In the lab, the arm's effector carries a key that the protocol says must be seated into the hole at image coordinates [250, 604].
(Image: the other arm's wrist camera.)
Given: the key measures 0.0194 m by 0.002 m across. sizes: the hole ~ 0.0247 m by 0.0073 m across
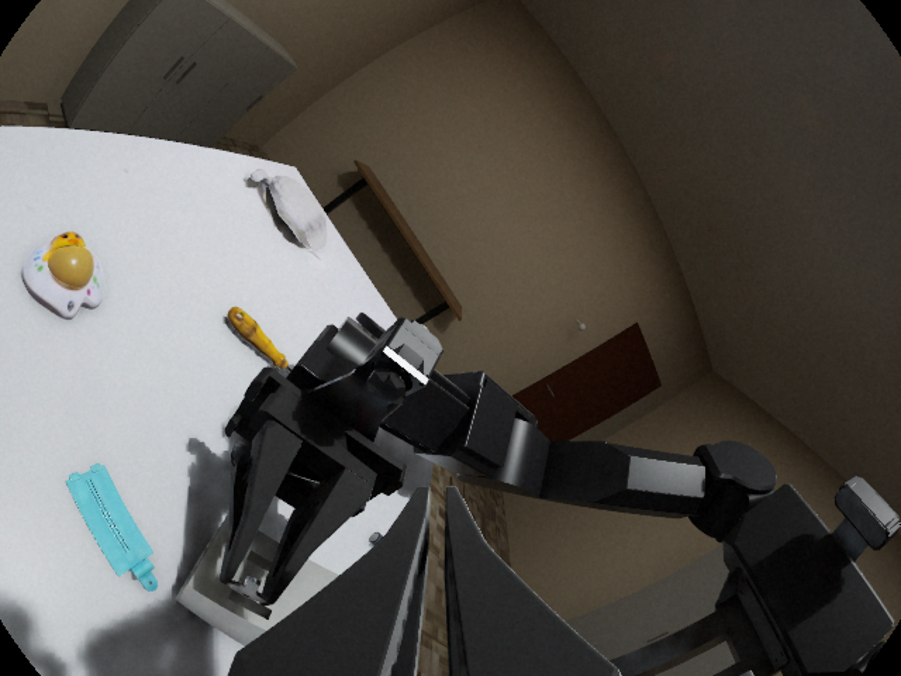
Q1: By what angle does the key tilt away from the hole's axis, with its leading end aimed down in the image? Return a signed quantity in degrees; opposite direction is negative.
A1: -14

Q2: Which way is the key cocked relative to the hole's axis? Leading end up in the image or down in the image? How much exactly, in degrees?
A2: up, 14°

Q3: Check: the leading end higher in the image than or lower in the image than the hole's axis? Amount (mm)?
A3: lower, 8.4 mm

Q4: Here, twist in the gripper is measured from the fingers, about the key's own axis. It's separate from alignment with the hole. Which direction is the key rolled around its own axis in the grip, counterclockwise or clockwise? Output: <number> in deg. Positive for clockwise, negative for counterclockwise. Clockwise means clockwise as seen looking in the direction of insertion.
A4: -1

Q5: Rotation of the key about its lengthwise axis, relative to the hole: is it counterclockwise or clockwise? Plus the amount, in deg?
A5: counterclockwise, 2°

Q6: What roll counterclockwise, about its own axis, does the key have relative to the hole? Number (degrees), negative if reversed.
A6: 2

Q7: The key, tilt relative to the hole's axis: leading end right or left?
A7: right

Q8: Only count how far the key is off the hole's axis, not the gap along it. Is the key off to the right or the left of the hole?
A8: It's off to the left.

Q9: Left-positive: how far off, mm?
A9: 7.6 mm
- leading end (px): (246,594)
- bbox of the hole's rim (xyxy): [227, 588, 272, 620]
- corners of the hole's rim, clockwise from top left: (232,588), (272,610), (268,620), (227,598)
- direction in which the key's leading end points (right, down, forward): [-0.53, 0.69, 0.49]
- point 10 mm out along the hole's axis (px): (255,600)
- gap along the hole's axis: 29.1 mm
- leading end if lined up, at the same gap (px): (265,589)
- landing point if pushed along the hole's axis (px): (232,609)
